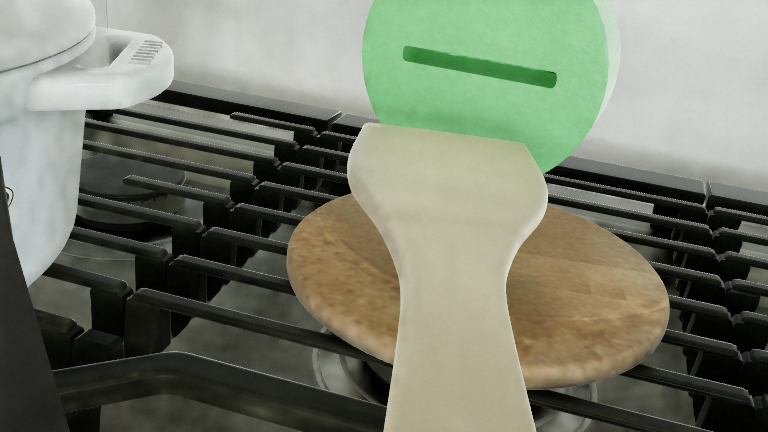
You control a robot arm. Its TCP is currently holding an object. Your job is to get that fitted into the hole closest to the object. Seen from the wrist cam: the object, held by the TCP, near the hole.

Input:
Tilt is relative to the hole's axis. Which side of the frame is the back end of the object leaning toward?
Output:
Right

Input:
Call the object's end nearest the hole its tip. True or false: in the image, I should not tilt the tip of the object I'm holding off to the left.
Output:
True

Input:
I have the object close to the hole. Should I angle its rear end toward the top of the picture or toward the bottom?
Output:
Bottom

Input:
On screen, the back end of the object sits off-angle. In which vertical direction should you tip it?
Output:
Down

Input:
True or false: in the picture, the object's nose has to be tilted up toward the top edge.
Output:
True

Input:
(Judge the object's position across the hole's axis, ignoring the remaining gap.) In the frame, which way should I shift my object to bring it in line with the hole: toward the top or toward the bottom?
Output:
top

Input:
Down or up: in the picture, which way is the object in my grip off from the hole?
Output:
down

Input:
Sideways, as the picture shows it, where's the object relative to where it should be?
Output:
Too far left

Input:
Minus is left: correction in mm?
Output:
1.5 mm
